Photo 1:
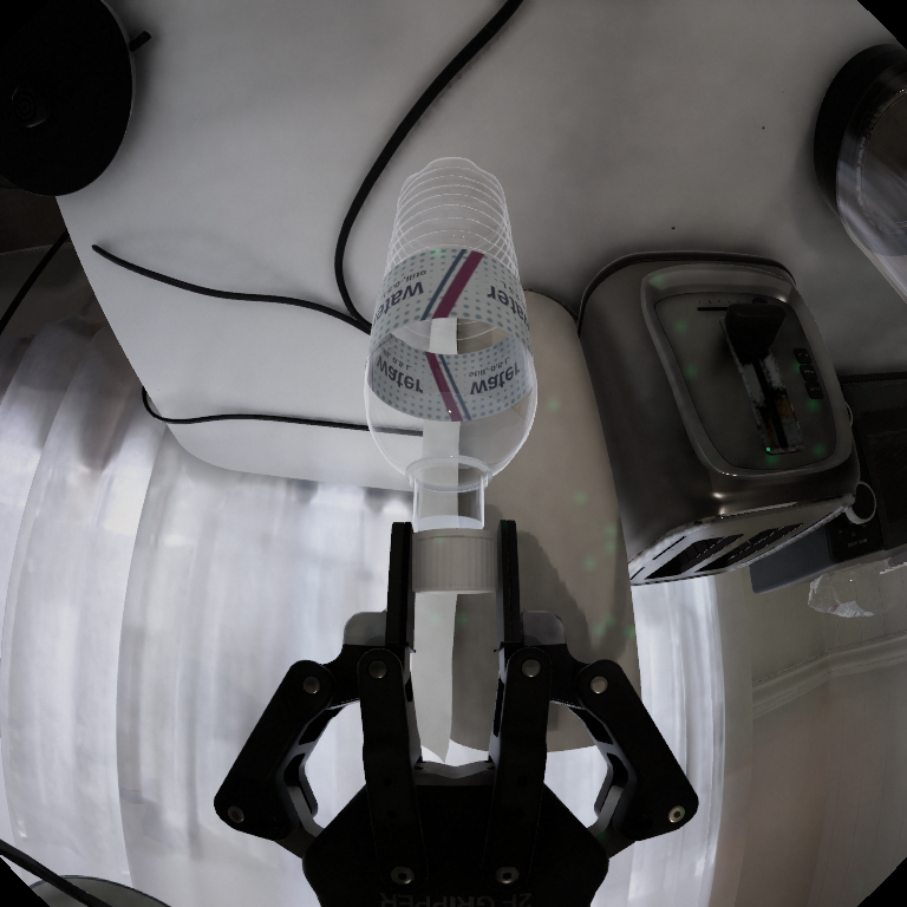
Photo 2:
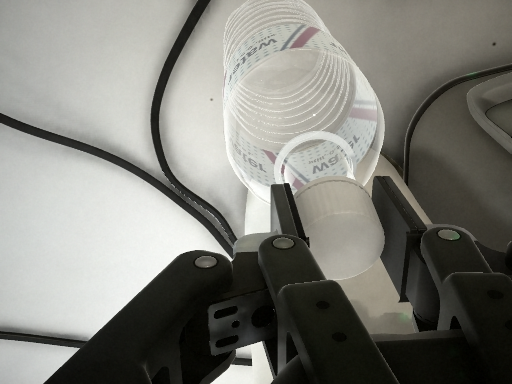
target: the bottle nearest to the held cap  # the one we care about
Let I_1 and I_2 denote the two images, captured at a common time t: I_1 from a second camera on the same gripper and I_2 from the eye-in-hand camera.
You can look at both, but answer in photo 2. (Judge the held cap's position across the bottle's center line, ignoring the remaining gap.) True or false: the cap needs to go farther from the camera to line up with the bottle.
False
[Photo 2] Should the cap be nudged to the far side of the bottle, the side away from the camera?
No
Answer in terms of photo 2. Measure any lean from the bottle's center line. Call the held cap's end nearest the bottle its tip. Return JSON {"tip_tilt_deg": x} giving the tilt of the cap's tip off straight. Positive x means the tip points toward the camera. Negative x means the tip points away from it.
{"tip_tilt_deg": 5}
